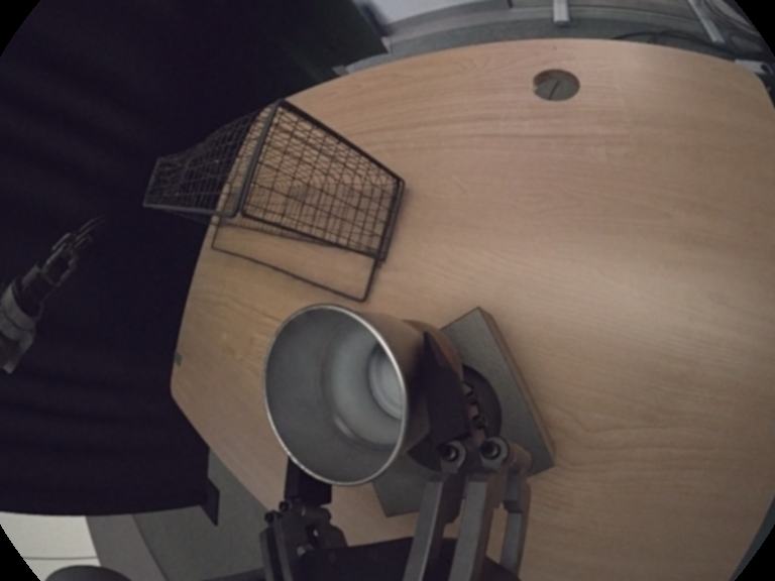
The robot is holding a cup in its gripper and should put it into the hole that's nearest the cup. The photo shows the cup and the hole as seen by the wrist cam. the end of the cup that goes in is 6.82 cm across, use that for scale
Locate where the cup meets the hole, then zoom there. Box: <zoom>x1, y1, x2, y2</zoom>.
<zoom>280, 250, 580, 550</zoom>
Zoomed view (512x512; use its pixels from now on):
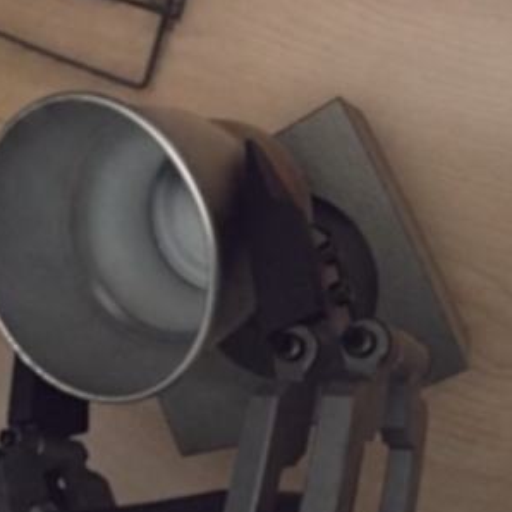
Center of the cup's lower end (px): (223, 211)
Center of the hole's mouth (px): (280, 287)
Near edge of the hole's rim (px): (376, 268)
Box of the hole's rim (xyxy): [194, 189, 377, 380]
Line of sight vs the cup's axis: 27°
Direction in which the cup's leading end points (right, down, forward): [0.49, 0.10, 0.86]
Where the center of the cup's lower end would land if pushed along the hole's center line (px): (231, 211)

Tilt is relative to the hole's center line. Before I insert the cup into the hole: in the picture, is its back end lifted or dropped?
Dropped

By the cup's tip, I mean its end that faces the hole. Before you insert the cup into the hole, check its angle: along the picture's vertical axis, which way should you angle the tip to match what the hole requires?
Down

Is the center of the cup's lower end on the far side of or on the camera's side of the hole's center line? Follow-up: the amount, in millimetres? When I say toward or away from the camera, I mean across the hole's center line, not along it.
13.8 mm to the far side

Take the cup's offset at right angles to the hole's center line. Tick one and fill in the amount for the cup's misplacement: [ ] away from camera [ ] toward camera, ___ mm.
Away from camera, 13.8 mm
